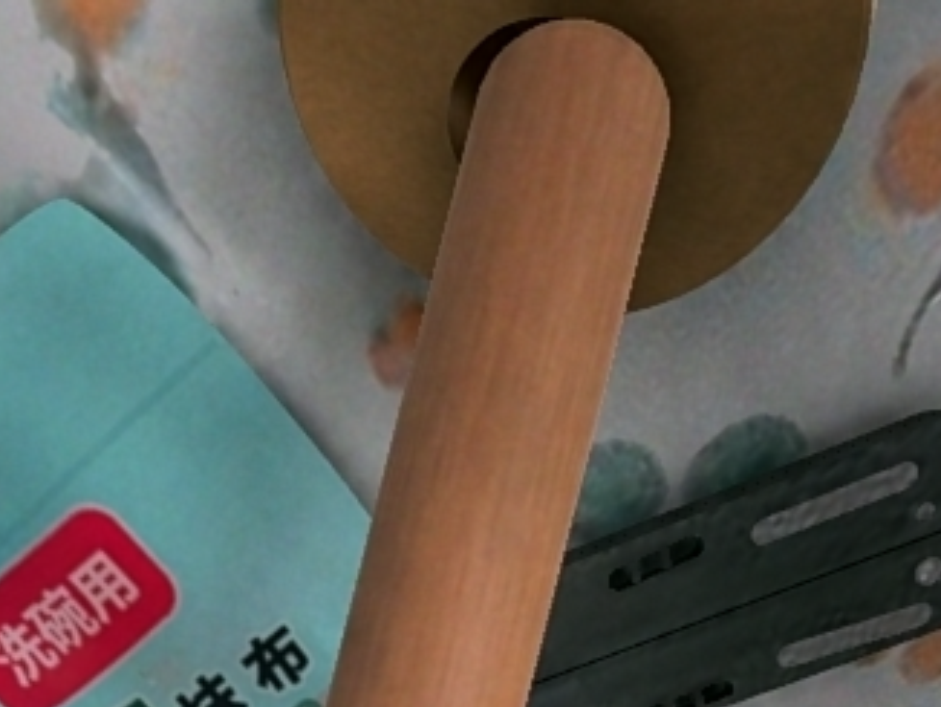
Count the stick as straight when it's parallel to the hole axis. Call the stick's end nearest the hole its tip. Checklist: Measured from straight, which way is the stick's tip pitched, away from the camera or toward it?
The tip is pitched 5.0° toward the camera.

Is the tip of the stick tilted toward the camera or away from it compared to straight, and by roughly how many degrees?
Toward the camera, 5.0°

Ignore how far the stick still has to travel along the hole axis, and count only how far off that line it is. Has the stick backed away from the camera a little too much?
No

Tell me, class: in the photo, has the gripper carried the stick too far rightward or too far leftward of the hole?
It has carried it too far rightward.
